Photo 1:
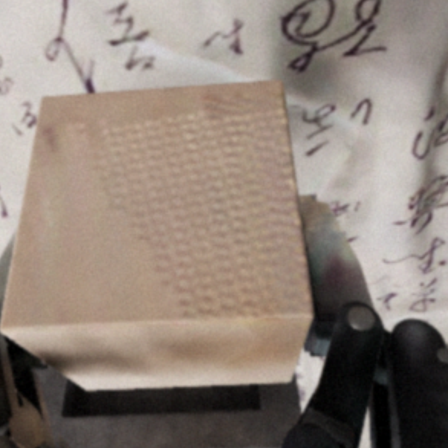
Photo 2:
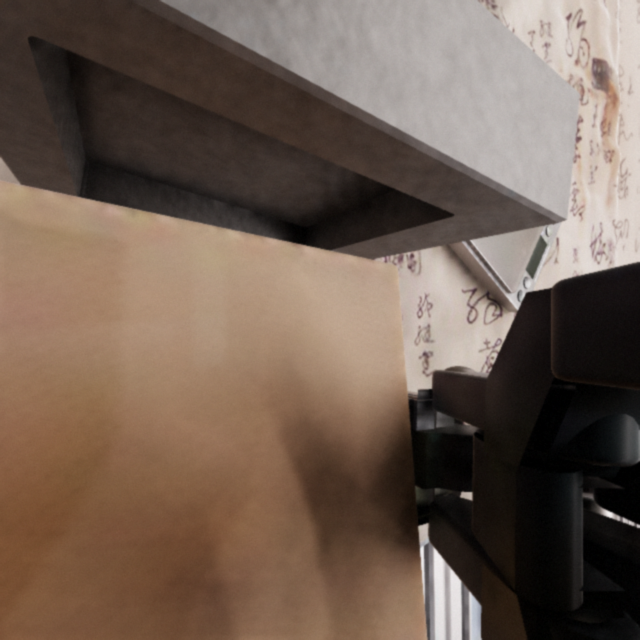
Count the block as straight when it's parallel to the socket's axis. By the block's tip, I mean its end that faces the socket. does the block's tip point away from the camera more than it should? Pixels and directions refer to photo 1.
yes

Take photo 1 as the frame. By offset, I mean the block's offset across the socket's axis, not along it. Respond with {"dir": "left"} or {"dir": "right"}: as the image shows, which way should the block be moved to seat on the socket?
{"dir": "left"}

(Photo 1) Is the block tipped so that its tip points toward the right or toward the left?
Its tip points toward the right.

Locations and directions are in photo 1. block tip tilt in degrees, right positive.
5
